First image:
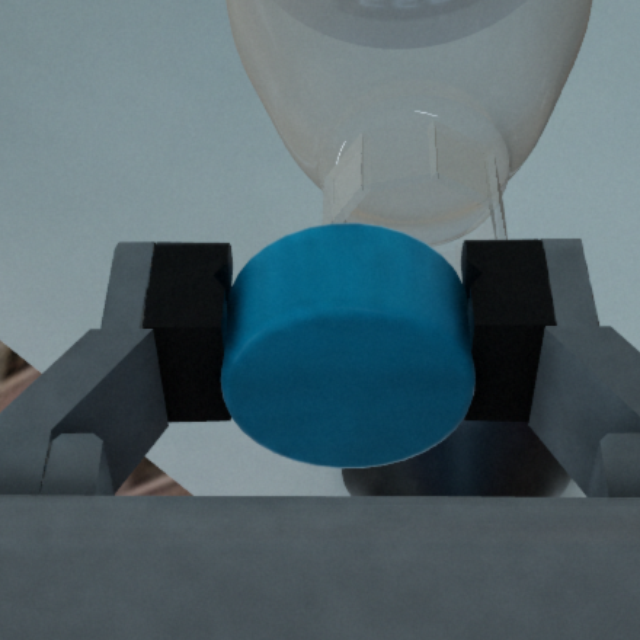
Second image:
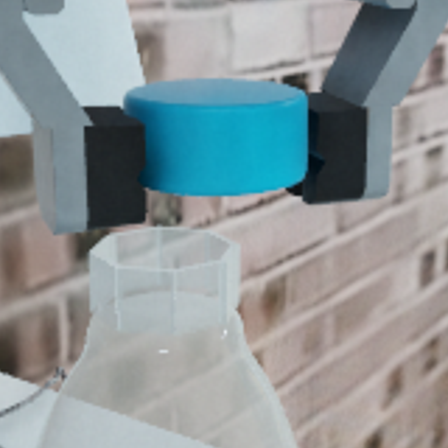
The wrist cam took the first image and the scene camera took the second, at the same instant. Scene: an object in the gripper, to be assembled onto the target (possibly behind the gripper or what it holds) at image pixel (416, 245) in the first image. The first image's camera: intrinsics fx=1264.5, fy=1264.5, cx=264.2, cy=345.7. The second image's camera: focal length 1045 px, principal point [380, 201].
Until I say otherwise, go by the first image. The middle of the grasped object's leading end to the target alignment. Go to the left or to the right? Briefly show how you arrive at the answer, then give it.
Leading end at [347, 307], target at [416, 245]
Gap along the axis ≈ 12.2 mm
Pushed straight on, it lands at [348, 243]
Its miss has a component of 68.3 px to the left
Scale that way ≈ 7.4 px/mm
Offset = 68.3 / 7.4 = 9.2 mm
=> Right

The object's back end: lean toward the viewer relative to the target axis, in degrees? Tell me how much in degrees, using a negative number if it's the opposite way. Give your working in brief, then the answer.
If it were straight, the object would be seen about 45° from end-on
It's seen about 46° from end-on
Its back end leans 46 - 45 = 1° away from the viewer, so its leading end points toward the viewer
=> -1

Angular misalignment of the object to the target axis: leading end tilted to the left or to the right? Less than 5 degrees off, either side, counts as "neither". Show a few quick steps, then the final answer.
Leading end at [347, 307]
10 mm back along its center line: [347, 365]
If it were straight, that would be at [345, 364]
The difference has a component of 1.3 px to the right
At about 8.08 px/mm, that's 1.3 / 8.08 = 0.2 mm
Its back end leans asin(0.2 / 10) = 1° that way, so its leading end points to the left
=> neither
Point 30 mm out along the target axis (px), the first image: [422, 415]
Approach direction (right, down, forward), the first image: [0.06, -0.73, 0.68]
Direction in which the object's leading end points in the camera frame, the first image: [0.04, -0.74, 0.67]
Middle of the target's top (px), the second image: [165, 247]
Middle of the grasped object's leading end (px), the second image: [217, 176]
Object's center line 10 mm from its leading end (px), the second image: [216, 119]
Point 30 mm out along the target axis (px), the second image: [164, 75]
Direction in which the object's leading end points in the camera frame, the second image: [-0.03, 0.97, 0.26]
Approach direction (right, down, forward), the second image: [-0.05, 0.96, 0.27]
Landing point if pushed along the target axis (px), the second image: [217, 242]
